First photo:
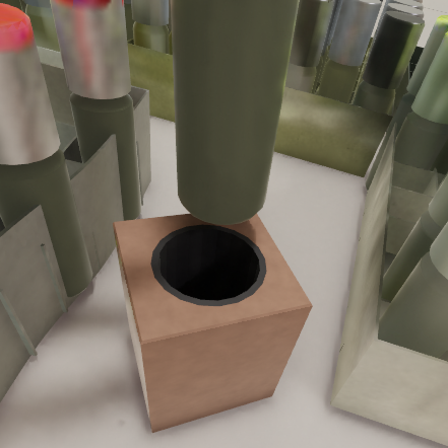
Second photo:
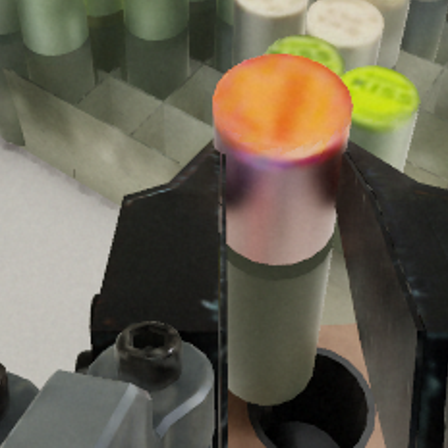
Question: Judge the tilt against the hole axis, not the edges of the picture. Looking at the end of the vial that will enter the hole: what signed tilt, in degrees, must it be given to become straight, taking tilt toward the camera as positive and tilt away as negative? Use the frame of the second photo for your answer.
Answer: 2.1°
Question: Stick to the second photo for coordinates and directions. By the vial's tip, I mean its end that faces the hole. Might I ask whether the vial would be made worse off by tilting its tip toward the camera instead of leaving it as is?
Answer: No
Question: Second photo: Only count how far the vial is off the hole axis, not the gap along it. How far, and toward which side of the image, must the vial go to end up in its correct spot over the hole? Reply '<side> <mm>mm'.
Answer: right 10.6mm
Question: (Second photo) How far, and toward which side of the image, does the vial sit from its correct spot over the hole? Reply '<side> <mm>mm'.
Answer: left 10.6mm
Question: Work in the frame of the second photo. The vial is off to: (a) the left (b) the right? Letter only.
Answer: a
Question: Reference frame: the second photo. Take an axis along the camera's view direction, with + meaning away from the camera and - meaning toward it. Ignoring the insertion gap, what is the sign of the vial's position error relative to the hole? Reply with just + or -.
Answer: +
